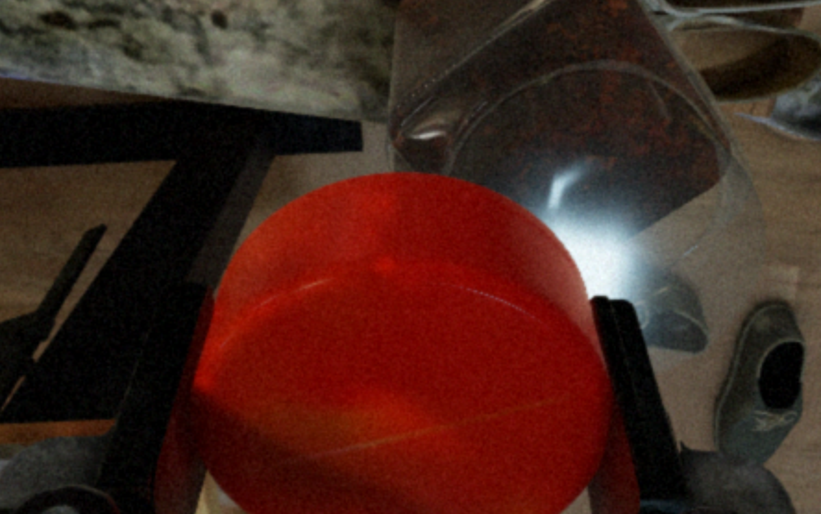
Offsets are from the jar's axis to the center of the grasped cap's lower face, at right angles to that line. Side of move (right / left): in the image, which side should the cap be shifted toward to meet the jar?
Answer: Right
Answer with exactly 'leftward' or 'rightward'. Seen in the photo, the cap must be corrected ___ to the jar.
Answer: rightward
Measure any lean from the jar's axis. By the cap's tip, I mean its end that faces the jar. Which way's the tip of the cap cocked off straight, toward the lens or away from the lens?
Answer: Toward
